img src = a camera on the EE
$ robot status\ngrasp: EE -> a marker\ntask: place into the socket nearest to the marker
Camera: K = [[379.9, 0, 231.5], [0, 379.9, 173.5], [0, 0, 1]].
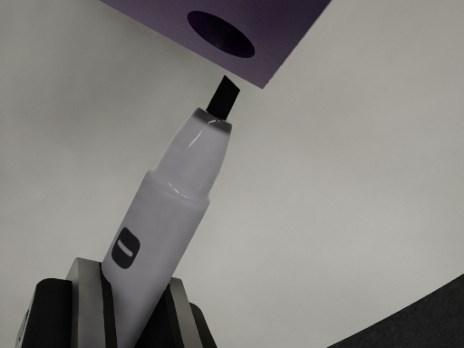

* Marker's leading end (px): (233, 79)
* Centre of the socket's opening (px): (221, 35)
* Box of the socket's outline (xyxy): [187, 10, 254, 57]
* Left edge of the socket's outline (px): (187, 16)
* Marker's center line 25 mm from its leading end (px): (183, 179)
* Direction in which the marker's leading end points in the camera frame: [0.46, -0.86, -0.21]
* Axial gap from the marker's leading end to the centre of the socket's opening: 7.2 mm
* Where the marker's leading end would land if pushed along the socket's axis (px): (249, 50)
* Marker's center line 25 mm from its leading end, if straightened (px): (179, 182)
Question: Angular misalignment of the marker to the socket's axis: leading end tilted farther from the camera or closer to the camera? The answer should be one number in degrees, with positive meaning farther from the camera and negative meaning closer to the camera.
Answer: -15
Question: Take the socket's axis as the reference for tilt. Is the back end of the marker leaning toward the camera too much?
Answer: No
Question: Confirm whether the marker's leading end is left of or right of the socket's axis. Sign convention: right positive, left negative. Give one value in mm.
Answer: 6.7
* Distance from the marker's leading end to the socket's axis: 6.8 mm
